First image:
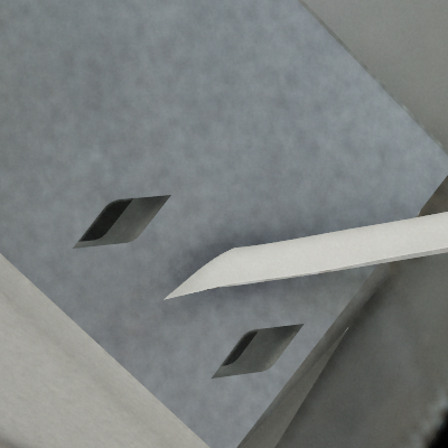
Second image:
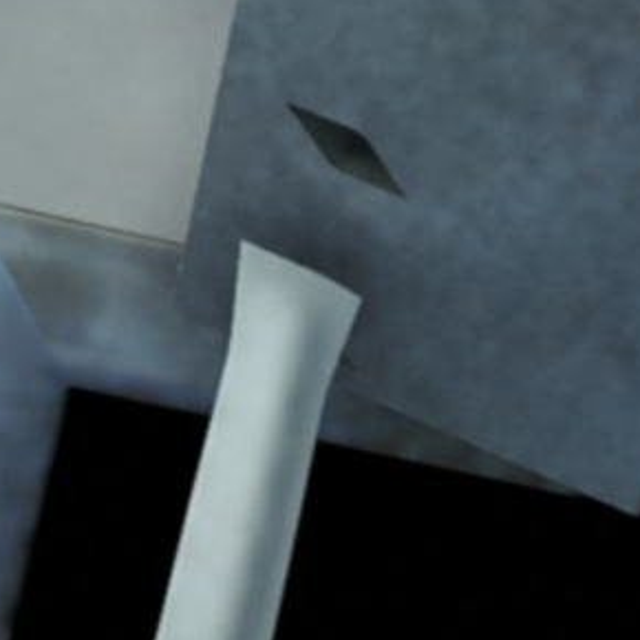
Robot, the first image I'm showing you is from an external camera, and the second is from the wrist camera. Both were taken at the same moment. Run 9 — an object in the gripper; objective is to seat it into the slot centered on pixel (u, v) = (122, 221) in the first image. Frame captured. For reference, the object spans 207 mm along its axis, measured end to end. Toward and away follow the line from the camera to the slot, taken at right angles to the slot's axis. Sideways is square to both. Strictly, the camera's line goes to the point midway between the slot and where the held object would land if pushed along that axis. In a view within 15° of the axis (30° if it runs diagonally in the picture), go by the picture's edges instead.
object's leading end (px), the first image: (198, 271)
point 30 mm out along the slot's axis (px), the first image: (222, 227)
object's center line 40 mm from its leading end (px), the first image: (404, 236)
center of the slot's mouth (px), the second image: (347, 151)
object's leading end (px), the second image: (303, 268)
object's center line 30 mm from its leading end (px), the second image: (241, 531)
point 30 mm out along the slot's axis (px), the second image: (215, 366)
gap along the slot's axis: 7 mm
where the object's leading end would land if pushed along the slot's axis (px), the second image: (331, 221)
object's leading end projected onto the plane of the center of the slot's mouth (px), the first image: (176, 269)

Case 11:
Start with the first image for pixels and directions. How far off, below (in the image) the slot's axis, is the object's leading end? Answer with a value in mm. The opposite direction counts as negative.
+6

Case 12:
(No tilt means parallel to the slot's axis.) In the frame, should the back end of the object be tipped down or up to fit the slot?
down

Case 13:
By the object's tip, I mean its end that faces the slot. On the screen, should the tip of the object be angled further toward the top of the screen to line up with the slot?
Yes

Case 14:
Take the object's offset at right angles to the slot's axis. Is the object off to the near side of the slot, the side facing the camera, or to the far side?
far

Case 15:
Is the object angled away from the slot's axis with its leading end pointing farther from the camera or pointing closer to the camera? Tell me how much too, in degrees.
closer, 11 deg

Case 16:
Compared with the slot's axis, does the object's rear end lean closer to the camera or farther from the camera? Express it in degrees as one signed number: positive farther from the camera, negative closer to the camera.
+11

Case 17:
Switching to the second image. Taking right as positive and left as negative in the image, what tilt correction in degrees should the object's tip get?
14°

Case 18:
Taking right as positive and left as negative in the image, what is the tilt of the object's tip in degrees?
-14°
